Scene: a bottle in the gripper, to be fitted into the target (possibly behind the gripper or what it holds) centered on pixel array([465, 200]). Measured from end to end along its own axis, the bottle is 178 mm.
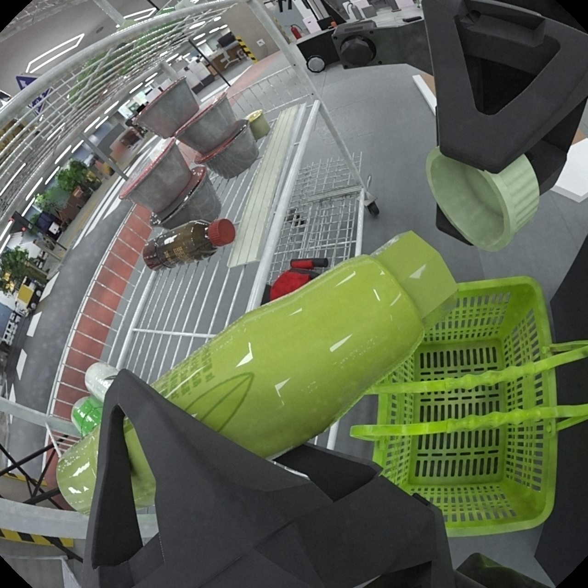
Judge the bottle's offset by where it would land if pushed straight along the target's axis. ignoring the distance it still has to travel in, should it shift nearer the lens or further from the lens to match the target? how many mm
nearer the lens, 8.8 mm
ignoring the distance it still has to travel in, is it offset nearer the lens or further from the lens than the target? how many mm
further from the lens, 8.8 mm
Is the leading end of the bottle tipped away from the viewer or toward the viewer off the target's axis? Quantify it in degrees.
Away, 4.5°
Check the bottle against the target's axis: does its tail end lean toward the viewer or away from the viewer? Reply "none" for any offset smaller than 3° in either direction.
Toward
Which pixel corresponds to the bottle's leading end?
(427, 269)
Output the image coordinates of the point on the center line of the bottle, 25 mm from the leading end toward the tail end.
(358, 322)
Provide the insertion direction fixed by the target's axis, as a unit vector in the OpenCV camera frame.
[0.81, -0.57, -0.17]
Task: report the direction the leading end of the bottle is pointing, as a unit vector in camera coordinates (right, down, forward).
[0.81, -0.59, -0.09]
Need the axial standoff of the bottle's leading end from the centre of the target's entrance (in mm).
18.6 mm
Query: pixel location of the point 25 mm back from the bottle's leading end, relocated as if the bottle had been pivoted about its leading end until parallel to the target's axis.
(356, 319)
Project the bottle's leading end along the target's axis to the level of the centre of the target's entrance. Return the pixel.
(472, 235)
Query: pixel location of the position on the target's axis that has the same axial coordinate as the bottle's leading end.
(416, 237)
